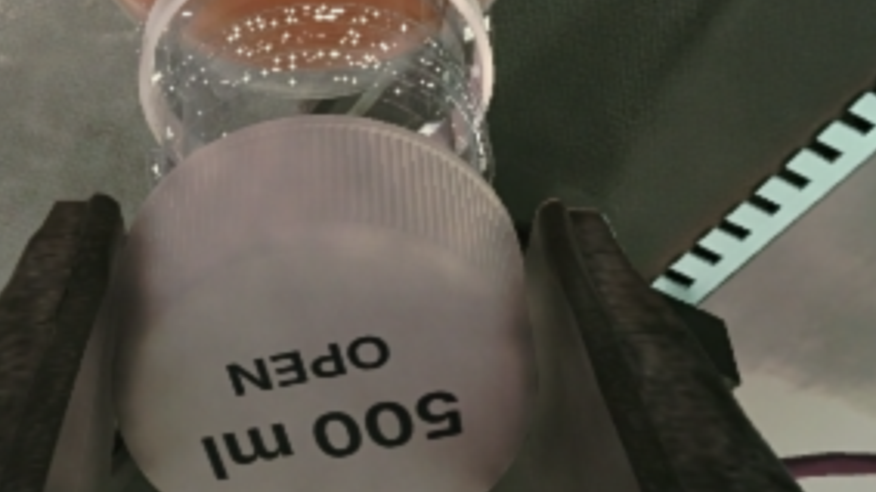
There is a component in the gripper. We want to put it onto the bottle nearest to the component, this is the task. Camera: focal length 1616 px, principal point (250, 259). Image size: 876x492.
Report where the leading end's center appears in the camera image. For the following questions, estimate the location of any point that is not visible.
(320, 287)

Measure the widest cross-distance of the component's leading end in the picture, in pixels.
402 px

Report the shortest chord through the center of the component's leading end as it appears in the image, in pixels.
323 px

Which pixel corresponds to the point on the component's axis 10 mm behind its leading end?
(323, 371)

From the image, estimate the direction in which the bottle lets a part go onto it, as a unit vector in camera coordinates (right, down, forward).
[0.00, -0.72, 0.70]

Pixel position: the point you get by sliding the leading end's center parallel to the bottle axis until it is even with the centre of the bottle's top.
(318, 211)

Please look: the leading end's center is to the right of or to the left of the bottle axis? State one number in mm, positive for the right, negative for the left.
0.1

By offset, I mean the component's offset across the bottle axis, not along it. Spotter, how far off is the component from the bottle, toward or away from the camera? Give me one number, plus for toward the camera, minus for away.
-1.6 mm

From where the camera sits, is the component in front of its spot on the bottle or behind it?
behind

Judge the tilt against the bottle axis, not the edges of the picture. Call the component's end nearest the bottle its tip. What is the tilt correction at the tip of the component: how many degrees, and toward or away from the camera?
10.6° toward the camera

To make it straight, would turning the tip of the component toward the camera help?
Yes

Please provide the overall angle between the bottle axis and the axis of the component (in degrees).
10.6 degrees
